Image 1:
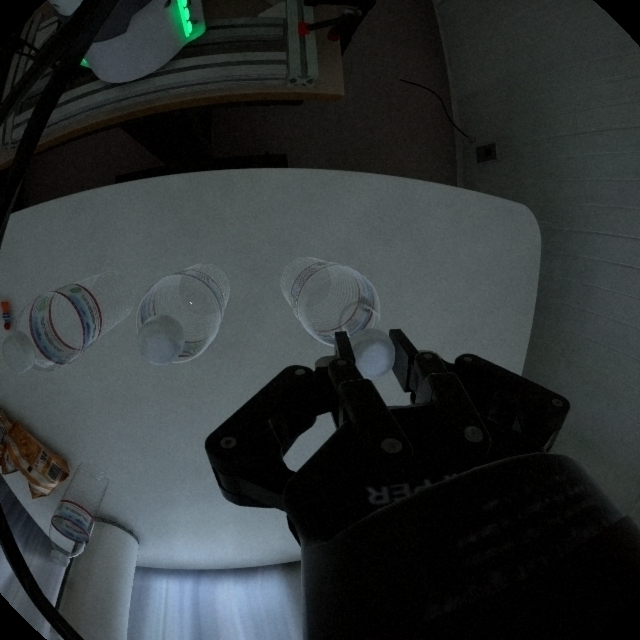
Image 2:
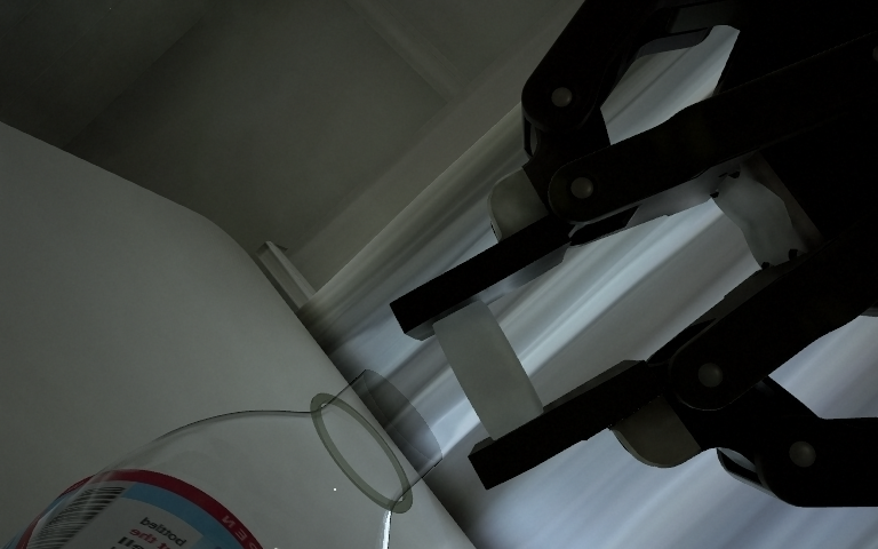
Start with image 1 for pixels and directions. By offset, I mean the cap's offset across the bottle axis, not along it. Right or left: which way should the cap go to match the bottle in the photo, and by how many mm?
Right, 1.9 mm
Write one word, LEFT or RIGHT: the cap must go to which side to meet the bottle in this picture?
RIGHT
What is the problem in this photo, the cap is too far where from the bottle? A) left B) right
A
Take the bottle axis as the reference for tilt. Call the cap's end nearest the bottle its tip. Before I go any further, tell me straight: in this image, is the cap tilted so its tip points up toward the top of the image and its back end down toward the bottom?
Yes
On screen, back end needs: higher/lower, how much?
Higher, 4°
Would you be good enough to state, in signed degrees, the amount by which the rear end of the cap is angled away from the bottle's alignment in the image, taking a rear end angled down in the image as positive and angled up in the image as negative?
+4°
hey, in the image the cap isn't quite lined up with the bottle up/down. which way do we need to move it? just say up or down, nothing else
up
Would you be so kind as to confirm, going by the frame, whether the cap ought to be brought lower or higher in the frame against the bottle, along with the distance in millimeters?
Higher, 10.8 mm
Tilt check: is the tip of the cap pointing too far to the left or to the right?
right
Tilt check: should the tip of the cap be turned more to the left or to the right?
left
